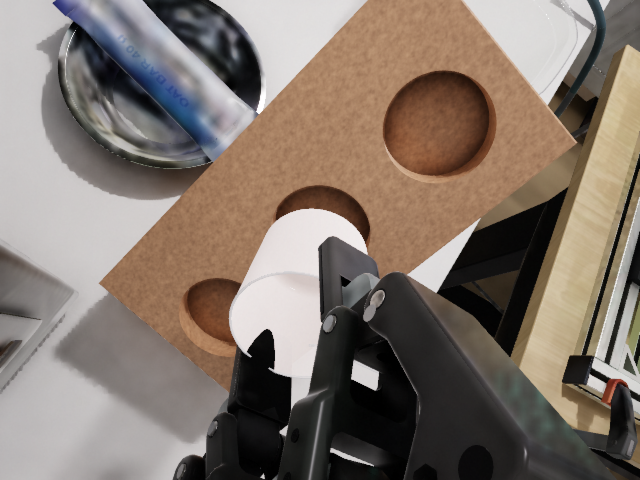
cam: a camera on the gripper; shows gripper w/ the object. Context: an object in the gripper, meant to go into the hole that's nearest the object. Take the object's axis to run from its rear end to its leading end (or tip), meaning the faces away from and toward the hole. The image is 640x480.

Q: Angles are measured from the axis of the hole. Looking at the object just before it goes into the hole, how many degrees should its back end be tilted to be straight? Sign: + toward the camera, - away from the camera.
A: +10°
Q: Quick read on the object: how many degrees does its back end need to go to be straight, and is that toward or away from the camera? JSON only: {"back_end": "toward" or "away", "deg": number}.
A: {"back_end": "toward", "deg": 10}
